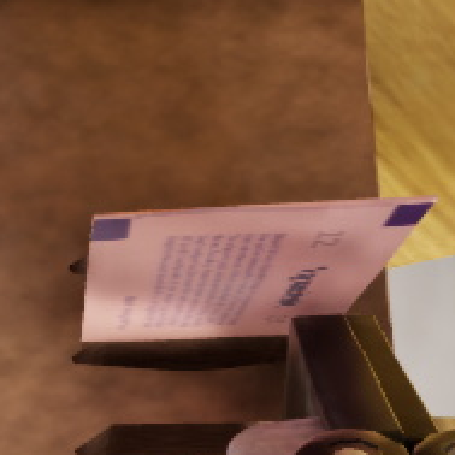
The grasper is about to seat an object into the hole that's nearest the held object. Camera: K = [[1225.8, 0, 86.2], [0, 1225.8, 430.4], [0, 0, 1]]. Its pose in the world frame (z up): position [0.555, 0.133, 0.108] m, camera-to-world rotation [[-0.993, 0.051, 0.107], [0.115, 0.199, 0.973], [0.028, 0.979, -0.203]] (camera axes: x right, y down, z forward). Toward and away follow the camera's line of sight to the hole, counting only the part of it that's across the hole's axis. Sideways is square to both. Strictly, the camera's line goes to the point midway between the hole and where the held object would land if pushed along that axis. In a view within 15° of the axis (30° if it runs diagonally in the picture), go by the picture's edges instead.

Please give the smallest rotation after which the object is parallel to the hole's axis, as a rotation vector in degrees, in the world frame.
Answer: [4, -1, -2]
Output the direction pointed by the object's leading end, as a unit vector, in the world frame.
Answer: [0.11, 0.99, -0.08]
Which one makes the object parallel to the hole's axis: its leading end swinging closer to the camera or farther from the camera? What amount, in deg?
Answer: closer, 5°
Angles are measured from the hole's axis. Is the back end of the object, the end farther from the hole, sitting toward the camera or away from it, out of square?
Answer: Toward the camera
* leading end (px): (205,337)
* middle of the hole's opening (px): (202,350)
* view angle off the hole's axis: 17°
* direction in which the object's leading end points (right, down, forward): [0.00, 0.13, 0.99]
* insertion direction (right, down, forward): [-0.03, 0.20, 0.98]
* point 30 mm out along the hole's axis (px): (232,286)
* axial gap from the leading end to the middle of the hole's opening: 7.1 mm
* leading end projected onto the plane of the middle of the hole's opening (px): (199,350)
